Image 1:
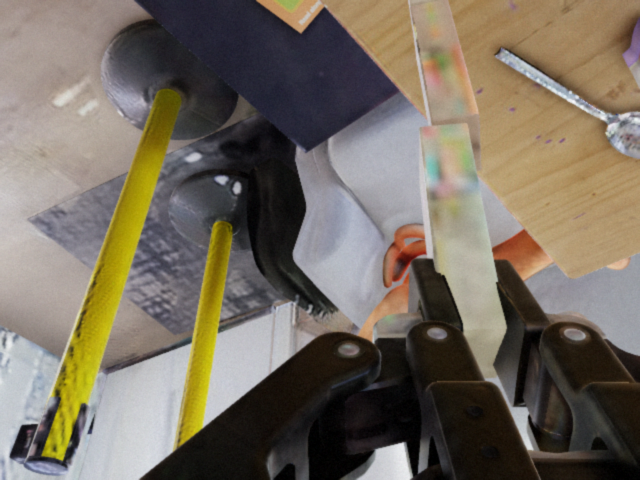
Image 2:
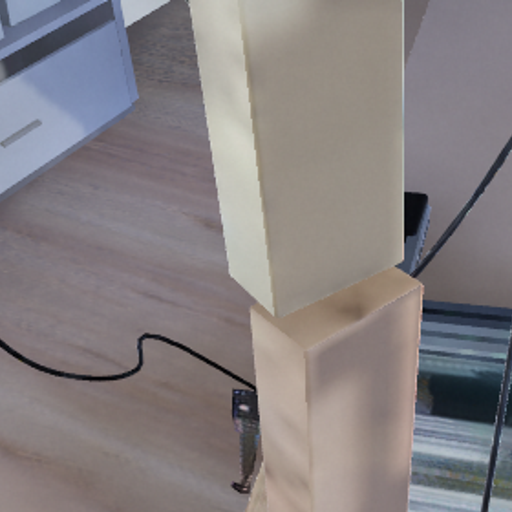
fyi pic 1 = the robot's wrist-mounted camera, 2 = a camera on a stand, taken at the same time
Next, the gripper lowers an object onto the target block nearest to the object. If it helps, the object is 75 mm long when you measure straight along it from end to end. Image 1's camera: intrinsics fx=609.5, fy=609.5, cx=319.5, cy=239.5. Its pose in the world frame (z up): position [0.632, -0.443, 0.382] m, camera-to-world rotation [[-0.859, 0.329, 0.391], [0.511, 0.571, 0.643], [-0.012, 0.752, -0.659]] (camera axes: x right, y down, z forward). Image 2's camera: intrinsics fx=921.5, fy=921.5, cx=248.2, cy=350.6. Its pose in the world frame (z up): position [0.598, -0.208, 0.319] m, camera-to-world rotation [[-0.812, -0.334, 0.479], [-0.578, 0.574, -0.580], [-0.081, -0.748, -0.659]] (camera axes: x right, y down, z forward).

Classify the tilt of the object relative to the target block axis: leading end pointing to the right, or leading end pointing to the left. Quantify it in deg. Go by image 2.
Right, 1 degree

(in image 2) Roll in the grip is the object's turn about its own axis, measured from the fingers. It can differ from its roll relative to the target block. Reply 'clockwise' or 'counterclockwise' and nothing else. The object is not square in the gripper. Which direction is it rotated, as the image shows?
counterclockwise

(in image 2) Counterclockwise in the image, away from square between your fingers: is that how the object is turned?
Yes

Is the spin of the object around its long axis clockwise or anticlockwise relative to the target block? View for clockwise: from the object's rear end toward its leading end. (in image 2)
Clockwise

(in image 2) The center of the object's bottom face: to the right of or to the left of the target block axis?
Left

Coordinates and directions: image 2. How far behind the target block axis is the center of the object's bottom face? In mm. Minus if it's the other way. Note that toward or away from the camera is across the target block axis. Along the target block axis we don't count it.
+4

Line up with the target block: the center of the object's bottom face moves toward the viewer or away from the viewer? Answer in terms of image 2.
Toward

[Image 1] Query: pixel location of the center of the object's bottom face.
(442, 153)

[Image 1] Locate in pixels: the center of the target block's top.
(457, 147)

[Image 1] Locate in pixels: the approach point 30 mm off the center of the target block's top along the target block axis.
(471, 213)

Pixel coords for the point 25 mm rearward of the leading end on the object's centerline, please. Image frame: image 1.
(450, 209)

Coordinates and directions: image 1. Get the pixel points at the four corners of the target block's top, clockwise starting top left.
(430, 121), (479, 113), (482, 171), (437, 178)

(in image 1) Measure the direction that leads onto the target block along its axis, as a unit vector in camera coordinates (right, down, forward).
[0.01, -0.75, 0.66]

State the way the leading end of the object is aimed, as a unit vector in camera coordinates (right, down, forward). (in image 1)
[0.03, -0.76, 0.65]

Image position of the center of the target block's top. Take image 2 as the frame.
(336, 294)

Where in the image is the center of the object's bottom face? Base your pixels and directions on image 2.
(316, 269)

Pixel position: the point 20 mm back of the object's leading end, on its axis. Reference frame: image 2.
(309, 161)

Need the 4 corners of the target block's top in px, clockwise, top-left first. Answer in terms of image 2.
(246, 305), (362, 244), (426, 283), (306, 352)

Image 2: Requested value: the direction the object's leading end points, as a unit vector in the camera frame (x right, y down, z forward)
[0.10, 0.75, 0.65]

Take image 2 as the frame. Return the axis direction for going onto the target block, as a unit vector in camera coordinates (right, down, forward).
[0.08, 0.75, 0.66]

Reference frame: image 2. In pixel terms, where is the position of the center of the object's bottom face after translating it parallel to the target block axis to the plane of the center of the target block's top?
(316, 279)

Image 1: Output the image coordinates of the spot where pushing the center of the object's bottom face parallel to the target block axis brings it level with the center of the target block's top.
(441, 149)
